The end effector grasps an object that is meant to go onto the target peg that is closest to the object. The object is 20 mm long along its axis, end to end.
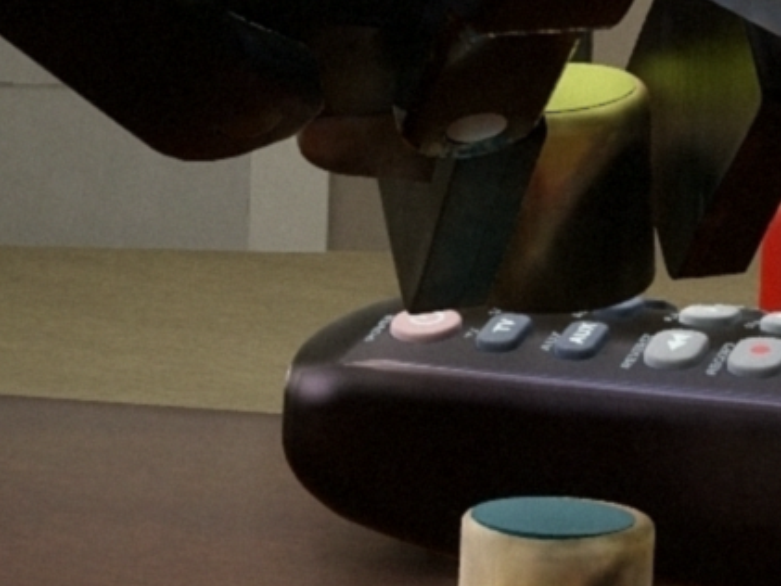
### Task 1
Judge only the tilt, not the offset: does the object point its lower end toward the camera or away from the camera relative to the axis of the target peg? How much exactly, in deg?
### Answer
away, 11 degrees

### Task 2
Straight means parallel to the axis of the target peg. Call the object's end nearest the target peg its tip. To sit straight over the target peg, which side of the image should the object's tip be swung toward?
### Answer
Left

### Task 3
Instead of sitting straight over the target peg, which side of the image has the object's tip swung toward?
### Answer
Right

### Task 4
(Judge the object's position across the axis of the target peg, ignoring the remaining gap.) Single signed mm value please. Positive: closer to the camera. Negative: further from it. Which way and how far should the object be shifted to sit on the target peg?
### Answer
2.2

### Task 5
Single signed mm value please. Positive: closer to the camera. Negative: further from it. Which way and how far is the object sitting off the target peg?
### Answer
-2.2
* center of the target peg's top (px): (559, 512)
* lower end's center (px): (557, 284)
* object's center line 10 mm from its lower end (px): (553, 183)
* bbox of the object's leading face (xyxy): [459, 252, 655, 318]
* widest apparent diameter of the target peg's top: 192 px
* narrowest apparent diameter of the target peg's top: 41 px
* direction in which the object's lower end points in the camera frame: [0.01, 0.94, 0.33]
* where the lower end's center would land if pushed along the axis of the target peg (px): (546, 507)
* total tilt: 12 degrees
